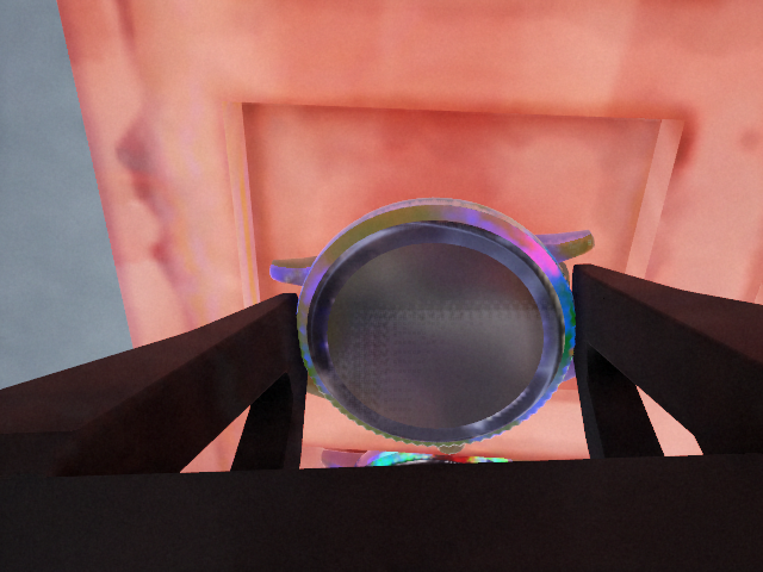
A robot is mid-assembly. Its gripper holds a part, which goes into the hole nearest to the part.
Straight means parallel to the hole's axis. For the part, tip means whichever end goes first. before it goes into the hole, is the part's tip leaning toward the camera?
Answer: no

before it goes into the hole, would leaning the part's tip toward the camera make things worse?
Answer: no

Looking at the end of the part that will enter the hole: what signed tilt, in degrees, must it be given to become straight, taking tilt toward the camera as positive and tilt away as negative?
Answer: 11.1°

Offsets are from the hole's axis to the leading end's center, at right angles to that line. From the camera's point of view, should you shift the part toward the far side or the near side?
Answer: The near side

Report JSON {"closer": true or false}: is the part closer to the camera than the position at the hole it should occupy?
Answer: {"closer": false}

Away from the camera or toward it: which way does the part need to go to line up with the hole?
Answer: toward
